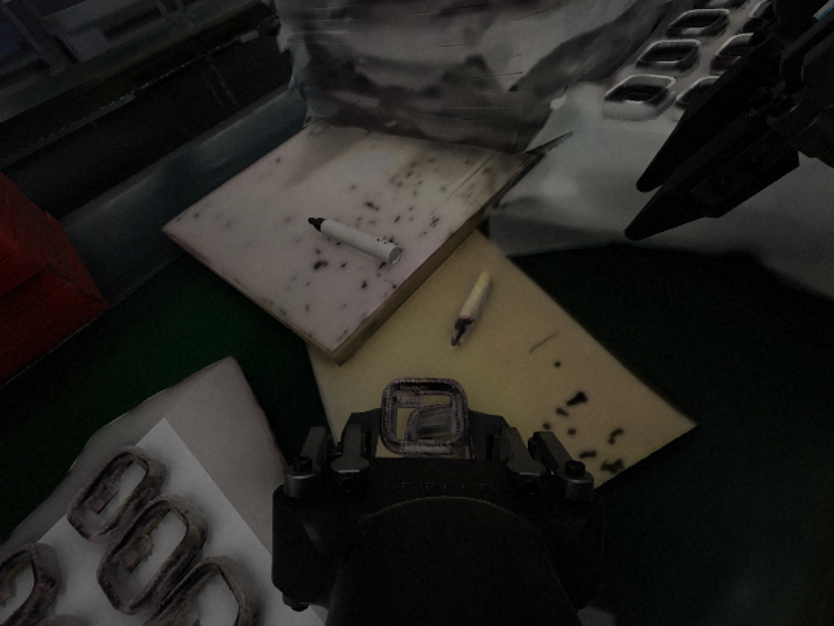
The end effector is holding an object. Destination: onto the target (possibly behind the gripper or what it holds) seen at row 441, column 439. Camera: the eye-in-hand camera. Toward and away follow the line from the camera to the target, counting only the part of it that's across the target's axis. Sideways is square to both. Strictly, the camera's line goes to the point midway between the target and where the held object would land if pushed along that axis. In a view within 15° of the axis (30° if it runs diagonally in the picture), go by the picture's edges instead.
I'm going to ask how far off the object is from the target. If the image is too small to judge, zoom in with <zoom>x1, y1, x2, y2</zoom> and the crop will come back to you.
<zoom>320, 320, 520, 520</zoom>
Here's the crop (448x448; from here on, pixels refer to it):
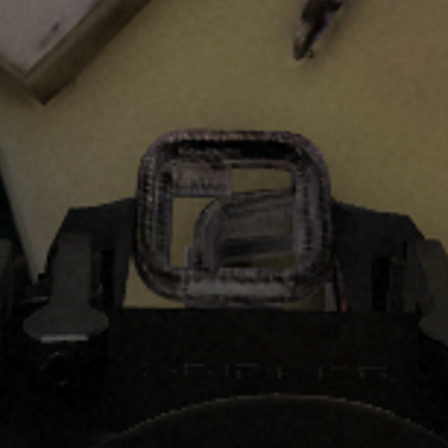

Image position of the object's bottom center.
x=232, y=221

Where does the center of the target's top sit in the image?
x=267, y=271

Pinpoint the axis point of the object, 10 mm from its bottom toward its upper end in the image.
x=234, y=204

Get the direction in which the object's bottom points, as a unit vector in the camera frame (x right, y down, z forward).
[-0.03, 0.64, 0.77]

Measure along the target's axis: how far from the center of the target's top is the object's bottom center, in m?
0.0108 m

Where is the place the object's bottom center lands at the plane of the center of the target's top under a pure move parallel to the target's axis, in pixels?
x=242, y=238

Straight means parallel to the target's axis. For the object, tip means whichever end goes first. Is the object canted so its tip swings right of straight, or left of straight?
Left

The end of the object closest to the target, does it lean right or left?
It leans left.

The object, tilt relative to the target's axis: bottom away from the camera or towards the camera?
Away

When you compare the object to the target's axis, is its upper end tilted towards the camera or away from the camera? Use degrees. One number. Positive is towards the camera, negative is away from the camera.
8.4

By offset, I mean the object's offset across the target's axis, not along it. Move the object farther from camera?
No

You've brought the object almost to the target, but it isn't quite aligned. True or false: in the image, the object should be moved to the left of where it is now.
False

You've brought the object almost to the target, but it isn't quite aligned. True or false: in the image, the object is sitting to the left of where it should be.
True
